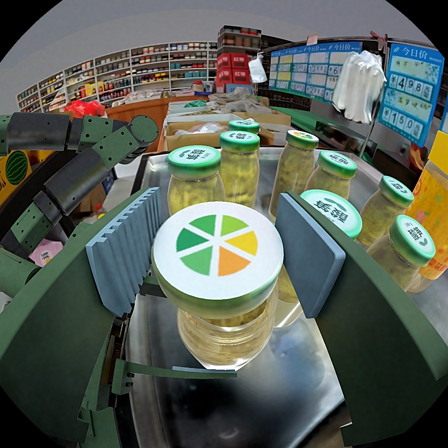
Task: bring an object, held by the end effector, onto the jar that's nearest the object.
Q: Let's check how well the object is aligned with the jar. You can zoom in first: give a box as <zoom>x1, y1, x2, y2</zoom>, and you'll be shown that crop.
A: <zoom>100, 200, 310, 410</zoom>
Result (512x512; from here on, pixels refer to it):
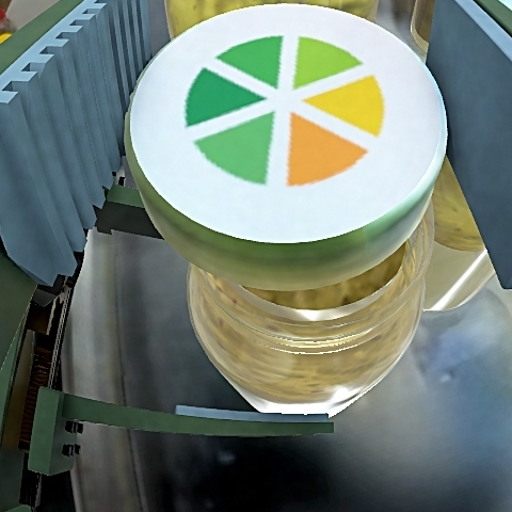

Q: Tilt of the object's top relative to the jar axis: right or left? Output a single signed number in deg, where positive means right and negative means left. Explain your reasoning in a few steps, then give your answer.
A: Bottom at (285, 147)
10 mm back along its center line: (285, 110)
If it were straight, that would be at (285, 110)
The difference has a component of 0.7 px left
At about 6.35 px/mm, that's 0.7 / 6.35 = 0.1 mm
Its top leans asin(0.1 / 10) = 1° that way, so its bottom points right
Answer: -1

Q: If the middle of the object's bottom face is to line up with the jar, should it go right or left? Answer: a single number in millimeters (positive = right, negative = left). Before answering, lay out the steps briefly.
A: Bottom at (285, 147), jar at (312, 204)
Gap along the axis ≈ 6.8 mm
Pushed straight on, it lands at (286, 169)
Its miss has a component of 27.9 px left
Scale that way ≈ 5.56 px/mm
Offset = 27.9 / 5.56 = 5.0 mm
Answer: 5.0

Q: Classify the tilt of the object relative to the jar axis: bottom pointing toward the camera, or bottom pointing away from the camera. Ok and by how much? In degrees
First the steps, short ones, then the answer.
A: Bottom at (285, 147)
10 mm back along its center line: (285, 110)
If it were straight, that would be at (285, 110)
The difference has a component of 0.3 px toward the camera
At about 4.79 px/mm, that's 0.3 / 4.79 = 0.1 mm
Its top leans asin(0.1 / 10) = 1° that way, so its bottom points away from the camera
Answer: away, 1°

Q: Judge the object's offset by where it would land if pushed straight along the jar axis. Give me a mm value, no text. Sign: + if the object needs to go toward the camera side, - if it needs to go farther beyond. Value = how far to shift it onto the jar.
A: 7.3

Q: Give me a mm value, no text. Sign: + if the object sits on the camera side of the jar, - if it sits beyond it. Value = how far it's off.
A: -7.3

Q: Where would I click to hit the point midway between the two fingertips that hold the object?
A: (287, 37)

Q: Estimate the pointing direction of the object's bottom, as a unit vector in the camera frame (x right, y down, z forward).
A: [-0.01, 0.73, 0.68]

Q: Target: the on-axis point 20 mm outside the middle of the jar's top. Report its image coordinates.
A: (318, 135)

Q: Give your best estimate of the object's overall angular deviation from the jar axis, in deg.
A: 1°
